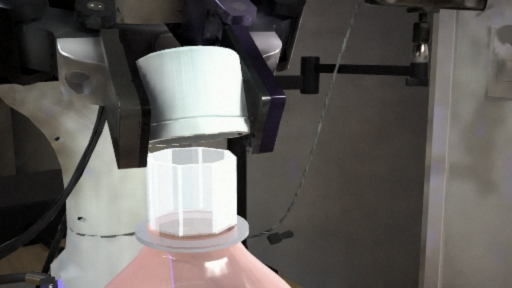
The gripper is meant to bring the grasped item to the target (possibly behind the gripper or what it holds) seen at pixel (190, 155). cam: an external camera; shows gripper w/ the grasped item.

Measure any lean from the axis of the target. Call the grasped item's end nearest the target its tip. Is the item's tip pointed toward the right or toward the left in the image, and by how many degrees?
Toward the right, 5°
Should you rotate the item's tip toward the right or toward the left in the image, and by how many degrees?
Toward the left, 5°
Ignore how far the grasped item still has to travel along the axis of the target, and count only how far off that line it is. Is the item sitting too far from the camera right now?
No
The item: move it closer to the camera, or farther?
Farther
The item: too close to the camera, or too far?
Too close
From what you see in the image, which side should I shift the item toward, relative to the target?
The left
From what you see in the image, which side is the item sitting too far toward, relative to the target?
The right
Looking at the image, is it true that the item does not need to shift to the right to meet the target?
Yes
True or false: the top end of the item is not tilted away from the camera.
False
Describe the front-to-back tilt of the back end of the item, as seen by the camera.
Leaning away from the camera
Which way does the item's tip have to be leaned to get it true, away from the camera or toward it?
Away
